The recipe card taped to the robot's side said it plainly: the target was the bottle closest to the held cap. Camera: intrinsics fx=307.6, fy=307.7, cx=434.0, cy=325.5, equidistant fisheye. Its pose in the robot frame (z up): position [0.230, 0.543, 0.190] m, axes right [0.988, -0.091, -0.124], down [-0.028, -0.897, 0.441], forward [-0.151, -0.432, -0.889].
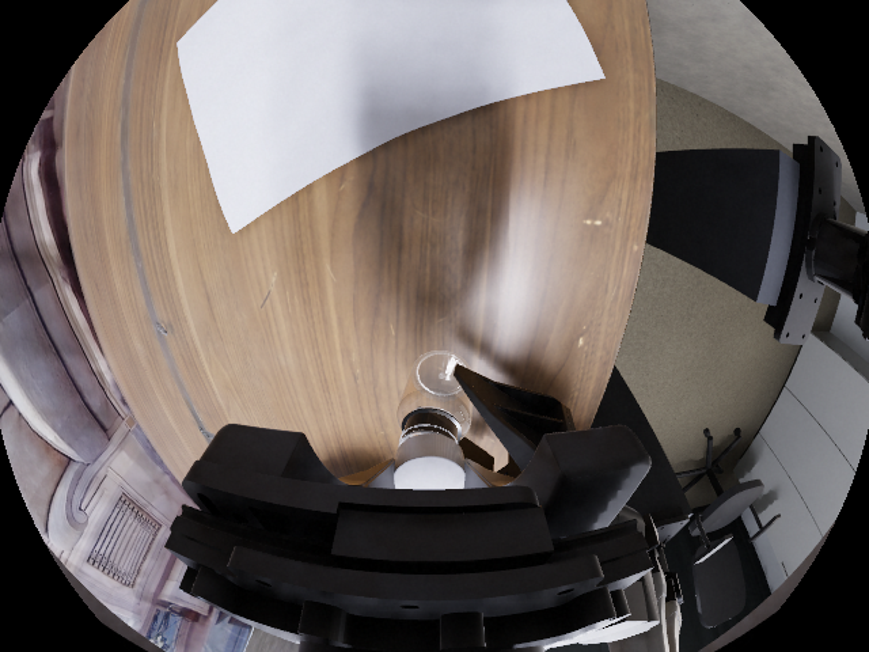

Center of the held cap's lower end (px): (430, 459)
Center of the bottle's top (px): (427, 452)
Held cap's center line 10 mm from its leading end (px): (431, 471)
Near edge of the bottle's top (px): (430, 433)
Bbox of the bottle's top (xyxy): [398, 432, 456, 470]
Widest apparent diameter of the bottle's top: 59 px
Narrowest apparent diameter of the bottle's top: 37 px
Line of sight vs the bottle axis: 51 degrees
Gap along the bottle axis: 0.0044 m
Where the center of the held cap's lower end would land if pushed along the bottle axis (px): (432, 453)
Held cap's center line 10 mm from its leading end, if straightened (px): (428, 473)

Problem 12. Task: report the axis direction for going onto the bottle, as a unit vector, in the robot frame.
[0.00, 0.00, -1.00]

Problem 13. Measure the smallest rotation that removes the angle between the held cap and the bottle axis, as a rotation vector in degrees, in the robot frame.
[7, -9, 0]

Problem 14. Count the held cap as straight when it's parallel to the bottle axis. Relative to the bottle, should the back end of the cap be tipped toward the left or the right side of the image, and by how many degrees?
Toward the left side, 7 degrees

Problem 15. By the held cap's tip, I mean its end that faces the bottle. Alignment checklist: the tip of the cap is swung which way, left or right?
left

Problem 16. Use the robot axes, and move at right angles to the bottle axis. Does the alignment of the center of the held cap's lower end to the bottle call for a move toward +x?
No

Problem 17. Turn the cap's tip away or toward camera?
toward
